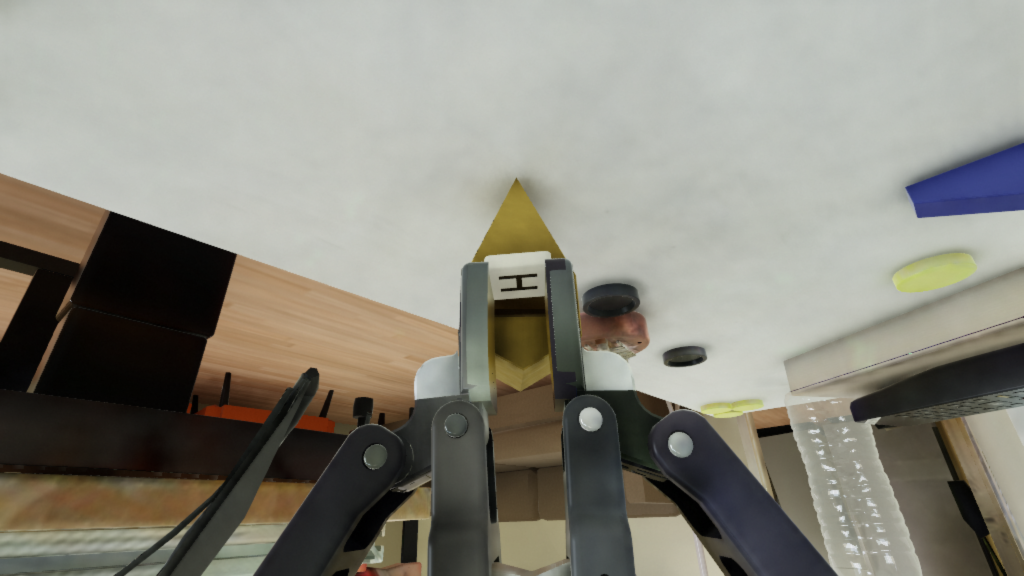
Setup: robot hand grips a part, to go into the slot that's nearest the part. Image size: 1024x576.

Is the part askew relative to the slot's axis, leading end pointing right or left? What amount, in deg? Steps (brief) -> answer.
Leading end at [520, 292]
10 mm back along its center line: [519, 275]
If it were straight, that would be at [521, 277]
The difference has a component of 3.0 px left
At about 3.4 px/mm, that's 3.0 / 3.4 = 0.9 mm
Its tail end leans asin(0.9 / 10) = 5° that way, so its leading end points right
So: Right, 5°
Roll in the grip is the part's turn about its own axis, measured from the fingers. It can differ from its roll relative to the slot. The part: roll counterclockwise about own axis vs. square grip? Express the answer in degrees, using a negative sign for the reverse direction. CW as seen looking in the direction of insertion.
2
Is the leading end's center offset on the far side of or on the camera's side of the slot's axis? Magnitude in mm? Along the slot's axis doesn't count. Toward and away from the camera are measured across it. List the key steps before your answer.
Leading end at [520, 292], slot at [521, 304]
Gap along the axis ≈ 1.4 mm
Pushed straight in, it lands at [520, 294]
Its miss has a component of 9.6 px away from the camera
Scale that way ≈ 2.87 px/mm
Offset = 9.6 / 2.87 = 3.3 mm
So: Far side, 3.3 mm
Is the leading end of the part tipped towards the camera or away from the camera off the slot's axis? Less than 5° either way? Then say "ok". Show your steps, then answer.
If it were straight, the part would be seen about 27° from end-on
It's seen about 30° from end-on
Its tail end leans 30 - 27 = 3° away from the camera, so its leading end points towards the camera
So: ok
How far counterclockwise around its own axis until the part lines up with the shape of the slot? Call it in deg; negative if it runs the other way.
-2
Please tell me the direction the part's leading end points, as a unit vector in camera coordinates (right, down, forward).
[0.06, 0.50, 0.86]
